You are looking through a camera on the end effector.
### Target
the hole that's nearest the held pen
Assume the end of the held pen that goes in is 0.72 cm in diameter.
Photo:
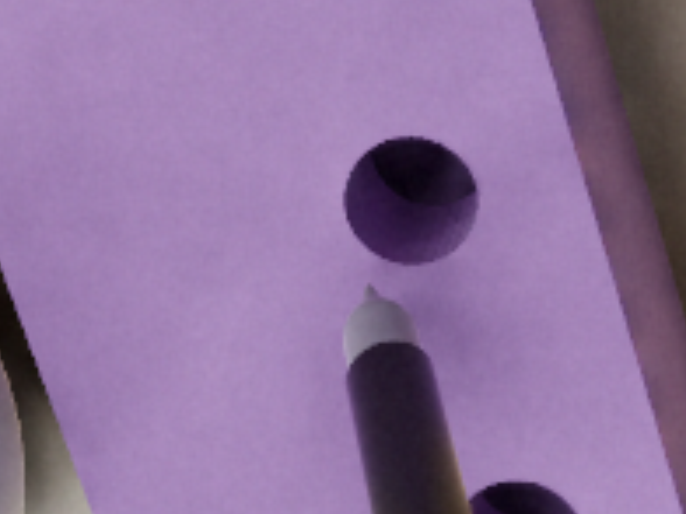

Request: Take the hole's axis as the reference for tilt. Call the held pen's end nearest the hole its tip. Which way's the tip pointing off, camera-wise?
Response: Toward the camera.
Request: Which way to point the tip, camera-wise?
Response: Away from the camera.
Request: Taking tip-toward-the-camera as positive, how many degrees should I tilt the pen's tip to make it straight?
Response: -4 degrees
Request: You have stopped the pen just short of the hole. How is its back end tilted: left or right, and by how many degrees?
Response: Right, 17°
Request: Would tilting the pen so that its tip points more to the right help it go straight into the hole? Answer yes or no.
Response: yes
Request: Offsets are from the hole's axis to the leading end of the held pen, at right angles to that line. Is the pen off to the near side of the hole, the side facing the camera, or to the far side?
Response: far
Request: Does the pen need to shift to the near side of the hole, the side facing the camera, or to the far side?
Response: near
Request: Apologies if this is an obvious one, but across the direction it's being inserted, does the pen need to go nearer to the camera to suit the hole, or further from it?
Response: nearer
